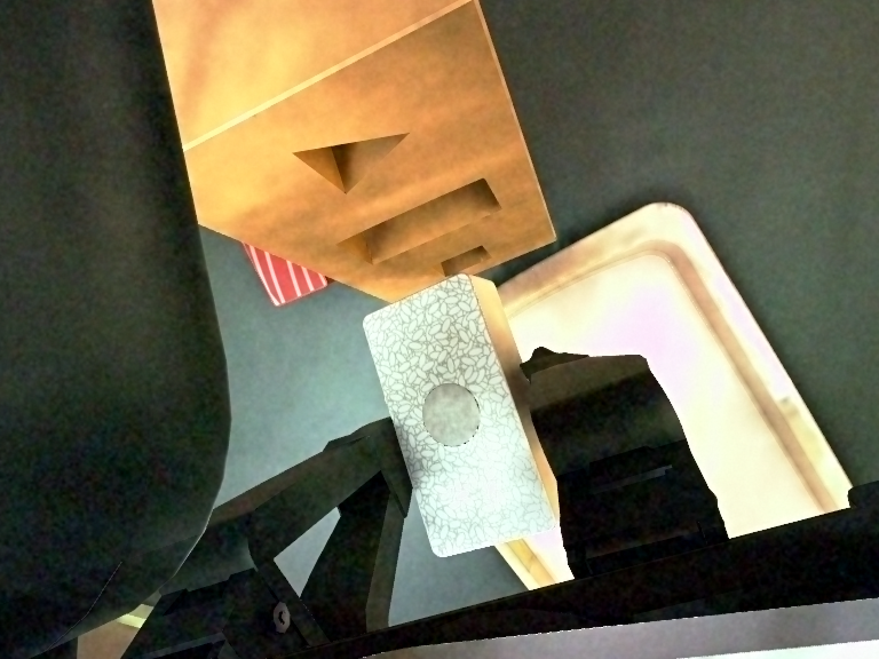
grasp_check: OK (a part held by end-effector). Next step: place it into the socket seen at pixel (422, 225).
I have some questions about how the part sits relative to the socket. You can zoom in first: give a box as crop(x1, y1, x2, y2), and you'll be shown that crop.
crop(130, 100, 620, 590)
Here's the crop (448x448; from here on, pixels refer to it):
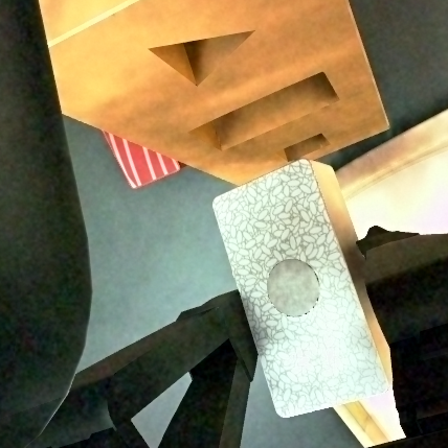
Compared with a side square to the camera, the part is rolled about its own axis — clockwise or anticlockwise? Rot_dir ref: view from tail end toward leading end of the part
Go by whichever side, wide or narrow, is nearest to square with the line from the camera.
anticlockwise
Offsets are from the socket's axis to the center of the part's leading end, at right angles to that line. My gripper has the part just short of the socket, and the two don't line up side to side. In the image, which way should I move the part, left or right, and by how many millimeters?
Right, 5 mm
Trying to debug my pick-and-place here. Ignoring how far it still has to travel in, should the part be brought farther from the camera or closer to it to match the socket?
Closer
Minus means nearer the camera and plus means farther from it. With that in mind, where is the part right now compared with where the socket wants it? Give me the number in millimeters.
+16 mm
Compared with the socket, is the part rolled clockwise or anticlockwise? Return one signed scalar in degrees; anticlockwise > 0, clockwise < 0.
10
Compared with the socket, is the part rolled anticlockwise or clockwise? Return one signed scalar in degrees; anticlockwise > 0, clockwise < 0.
10
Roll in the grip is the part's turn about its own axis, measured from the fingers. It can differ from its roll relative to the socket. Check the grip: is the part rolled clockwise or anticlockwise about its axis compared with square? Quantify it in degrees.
anticlockwise, 9°
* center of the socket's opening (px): (266, 115)
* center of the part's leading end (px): (270, 180)
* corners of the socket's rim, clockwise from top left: (185, 131), (323, 70), (340, 100), (221, 151)
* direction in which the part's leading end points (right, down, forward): [-0.31, -0.93, 0.18]
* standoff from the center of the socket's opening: 15 mm
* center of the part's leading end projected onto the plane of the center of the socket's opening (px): (256, 137)
